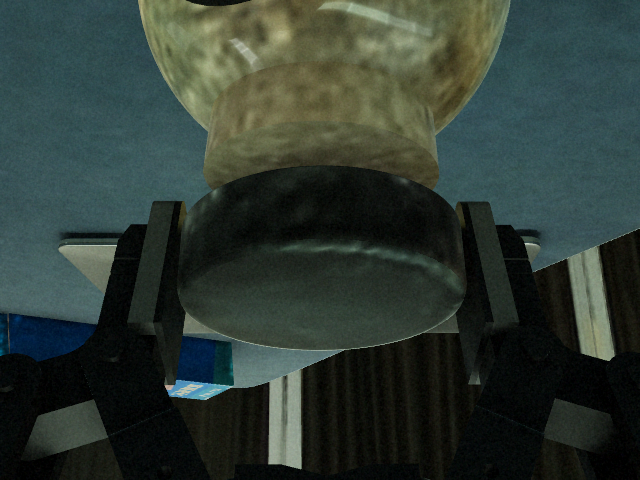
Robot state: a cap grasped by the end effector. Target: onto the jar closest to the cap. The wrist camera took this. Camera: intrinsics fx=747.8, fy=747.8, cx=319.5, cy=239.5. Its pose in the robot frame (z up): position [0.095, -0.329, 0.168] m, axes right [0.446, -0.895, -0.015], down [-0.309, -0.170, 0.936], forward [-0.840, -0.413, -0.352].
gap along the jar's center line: 12 mm

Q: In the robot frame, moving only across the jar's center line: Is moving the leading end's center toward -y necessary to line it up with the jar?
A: no

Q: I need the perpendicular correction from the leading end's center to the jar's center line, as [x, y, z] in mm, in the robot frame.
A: [6.3, 3.4, 0.0]

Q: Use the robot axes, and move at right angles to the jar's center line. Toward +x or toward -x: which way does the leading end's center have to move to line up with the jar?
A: +x
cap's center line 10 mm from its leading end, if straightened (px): (320,280)

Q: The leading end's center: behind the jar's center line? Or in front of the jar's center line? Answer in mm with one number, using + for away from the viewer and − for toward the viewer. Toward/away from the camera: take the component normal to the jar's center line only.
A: 7

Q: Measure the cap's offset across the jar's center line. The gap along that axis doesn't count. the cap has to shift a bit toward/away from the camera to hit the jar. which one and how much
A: toward, 7 mm
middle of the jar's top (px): (321,179)

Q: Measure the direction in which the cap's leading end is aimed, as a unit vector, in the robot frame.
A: [-0.11, -0.03, -0.99]

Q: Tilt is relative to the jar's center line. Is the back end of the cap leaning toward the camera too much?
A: Yes

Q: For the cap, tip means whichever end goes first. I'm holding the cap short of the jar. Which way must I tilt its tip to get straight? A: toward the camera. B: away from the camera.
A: A
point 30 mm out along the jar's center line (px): (319,304)
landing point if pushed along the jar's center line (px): (322,192)

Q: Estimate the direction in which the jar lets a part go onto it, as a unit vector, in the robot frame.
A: [0.00, 0.00, -1.00]
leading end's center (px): (321,239)
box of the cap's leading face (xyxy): [181, 164, 460, 293]

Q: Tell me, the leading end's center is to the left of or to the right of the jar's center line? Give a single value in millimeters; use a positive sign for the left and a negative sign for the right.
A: 0

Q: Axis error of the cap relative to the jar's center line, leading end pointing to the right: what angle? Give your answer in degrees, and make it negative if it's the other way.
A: -1
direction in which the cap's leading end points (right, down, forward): [-0.01, -0.89, 0.46]
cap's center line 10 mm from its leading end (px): (321,278)
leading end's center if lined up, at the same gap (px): (320,228)
